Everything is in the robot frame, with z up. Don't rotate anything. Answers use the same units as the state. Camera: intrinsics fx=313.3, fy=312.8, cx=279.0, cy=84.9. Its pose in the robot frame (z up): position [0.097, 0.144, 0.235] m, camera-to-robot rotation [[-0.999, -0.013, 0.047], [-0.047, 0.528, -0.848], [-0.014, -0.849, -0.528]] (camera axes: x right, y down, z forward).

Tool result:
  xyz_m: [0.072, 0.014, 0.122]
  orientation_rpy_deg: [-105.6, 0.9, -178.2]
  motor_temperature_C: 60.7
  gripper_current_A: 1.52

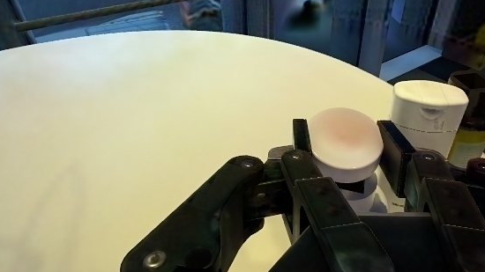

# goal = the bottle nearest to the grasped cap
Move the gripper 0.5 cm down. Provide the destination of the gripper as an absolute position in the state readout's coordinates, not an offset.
[0.072, 0.014, 0.117]
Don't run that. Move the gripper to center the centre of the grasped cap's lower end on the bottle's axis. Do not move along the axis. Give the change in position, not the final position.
[-0.006, -0.004, 0.000]
